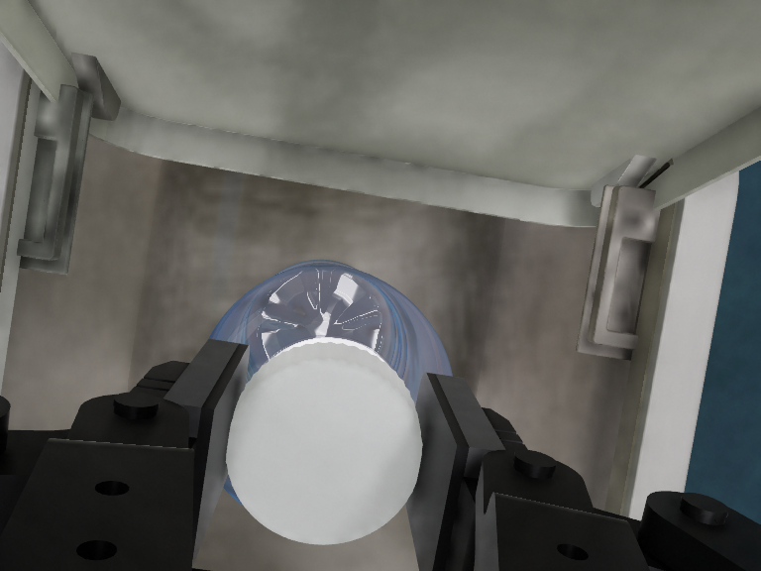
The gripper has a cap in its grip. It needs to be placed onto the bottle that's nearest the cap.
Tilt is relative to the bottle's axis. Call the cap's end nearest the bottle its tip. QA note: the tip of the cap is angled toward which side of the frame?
Right
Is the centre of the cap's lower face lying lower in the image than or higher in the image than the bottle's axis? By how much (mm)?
0 mm
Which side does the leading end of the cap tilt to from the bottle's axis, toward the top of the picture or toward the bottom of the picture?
Up
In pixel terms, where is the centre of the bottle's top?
(326, 420)
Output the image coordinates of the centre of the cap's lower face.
(326, 431)
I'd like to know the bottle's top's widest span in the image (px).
172
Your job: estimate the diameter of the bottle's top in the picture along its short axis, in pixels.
166
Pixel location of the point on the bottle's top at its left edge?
(239, 421)
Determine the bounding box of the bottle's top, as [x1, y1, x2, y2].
[240, 335, 410, 503]
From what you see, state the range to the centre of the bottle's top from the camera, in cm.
14.2 cm
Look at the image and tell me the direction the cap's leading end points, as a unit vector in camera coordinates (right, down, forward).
[-0.05, -0.18, 0.98]
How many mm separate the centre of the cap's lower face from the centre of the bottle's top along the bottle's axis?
Hard to tell from nearly end-on: about 0 to 12 mm. A side view would settle it.
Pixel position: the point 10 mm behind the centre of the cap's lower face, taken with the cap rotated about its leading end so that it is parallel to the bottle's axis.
(327, 446)
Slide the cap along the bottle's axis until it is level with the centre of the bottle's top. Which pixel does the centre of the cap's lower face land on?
(325, 420)
